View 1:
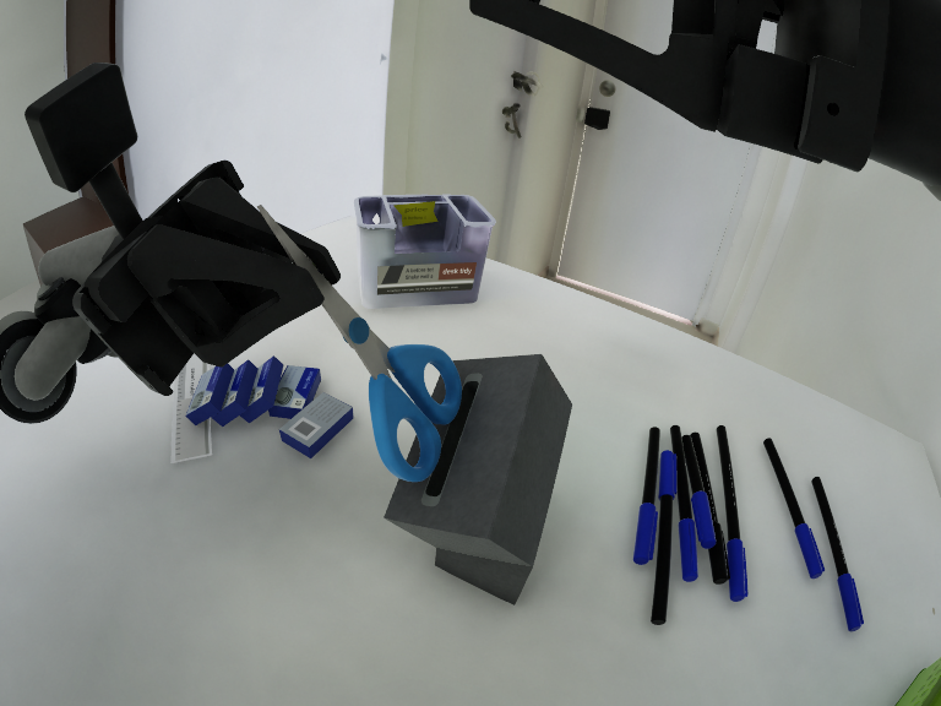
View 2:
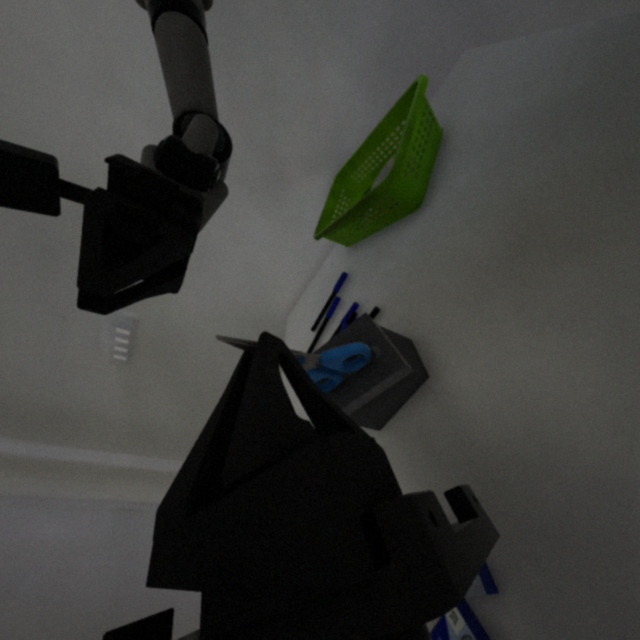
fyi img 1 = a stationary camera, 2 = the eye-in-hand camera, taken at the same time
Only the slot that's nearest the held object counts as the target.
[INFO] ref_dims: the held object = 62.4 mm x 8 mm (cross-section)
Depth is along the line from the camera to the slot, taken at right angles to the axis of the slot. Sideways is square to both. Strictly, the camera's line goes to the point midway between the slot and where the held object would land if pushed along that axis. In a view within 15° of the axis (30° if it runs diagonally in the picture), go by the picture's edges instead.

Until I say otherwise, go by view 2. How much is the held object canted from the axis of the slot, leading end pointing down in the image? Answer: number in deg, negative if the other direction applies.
0
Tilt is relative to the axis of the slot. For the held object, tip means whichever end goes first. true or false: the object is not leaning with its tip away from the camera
true
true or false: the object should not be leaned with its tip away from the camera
false
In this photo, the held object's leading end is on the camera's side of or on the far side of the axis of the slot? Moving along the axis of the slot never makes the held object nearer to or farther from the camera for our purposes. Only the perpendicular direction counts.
Camera's side
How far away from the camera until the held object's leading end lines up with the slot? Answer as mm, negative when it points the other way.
3.5
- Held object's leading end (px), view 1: (443, 436)
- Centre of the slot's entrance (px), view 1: (453, 435)
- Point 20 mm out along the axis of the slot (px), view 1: (430, 414)
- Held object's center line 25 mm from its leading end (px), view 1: (417, 406)
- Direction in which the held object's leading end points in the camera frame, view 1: [0.41, 0.65, 0.64]
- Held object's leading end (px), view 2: (347, 372)
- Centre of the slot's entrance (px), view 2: (345, 372)
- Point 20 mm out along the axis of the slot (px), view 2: (336, 370)
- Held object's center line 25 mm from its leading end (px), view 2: (333, 369)
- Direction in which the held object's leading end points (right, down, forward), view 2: [0.53, 0.29, 0.80]
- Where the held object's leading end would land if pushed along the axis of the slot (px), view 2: (349, 373)
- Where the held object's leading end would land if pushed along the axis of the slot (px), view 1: (447, 440)
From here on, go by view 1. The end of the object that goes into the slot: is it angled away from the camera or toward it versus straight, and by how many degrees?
Away from the camera, 2°
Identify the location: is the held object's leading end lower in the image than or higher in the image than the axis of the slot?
Lower
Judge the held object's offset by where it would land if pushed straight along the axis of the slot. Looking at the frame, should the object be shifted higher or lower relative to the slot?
Higher
